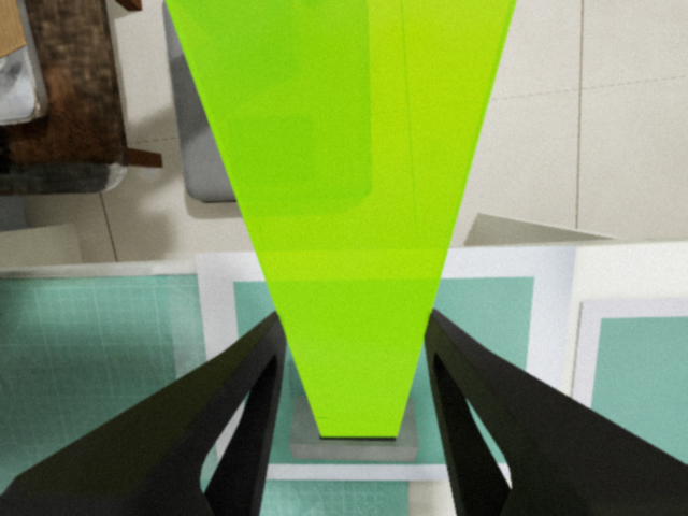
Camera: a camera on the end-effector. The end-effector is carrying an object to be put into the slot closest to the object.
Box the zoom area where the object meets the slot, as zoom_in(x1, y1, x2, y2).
zoom_in(240, 190, 520, 470)
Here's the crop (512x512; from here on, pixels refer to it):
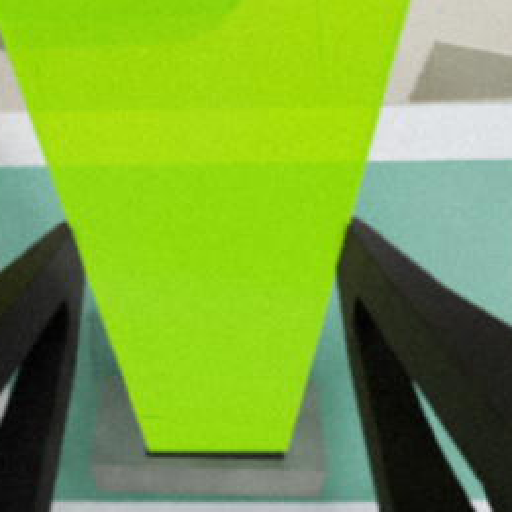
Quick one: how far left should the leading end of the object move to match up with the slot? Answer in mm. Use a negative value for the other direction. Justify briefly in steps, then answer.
Leading end at [217, 447], slot at [214, 452]
Gap along the axis ≈ 3.4 mm
Pushed straight in, it lands at [217, 451]
Its miss has a component of 3.0 px right
Scale that way ≈ 2.75 px/mm
Offset = 3.0 / 2.75 = 1.1 mm
=> 1.1
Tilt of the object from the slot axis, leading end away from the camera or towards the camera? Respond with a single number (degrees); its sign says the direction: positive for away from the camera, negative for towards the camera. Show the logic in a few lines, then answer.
If it were straight, the object would be seen about 20° from end-on
It's seen about 14° from end-on
Its rear end leans 20 - 14 = 6° towards the camera, so its leading end points away from the camera
=> 6
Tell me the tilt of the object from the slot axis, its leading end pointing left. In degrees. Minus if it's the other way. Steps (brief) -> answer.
Leading end at [217, 447]
50 mm back along its center line: [216, 402]
If it were straight, that would be at [218, 383]
The difference has a component of 2.2 px left
At about 3.31 px/mm, that's 2.2 / 3.31 = 0.7 mm
Its rear end leans asin(0.7 / 50) = 1° that way, so its leading end points right
=> -1
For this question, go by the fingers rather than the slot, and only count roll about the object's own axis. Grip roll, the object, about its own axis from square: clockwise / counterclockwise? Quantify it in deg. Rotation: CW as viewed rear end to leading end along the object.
0°
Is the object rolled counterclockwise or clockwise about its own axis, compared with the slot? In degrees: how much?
1° counterclockwise
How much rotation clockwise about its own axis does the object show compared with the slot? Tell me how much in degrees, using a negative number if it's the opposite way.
-1
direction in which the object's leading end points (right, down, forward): [0.05, 0.66, 0.75]
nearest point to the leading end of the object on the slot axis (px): [214, 449]
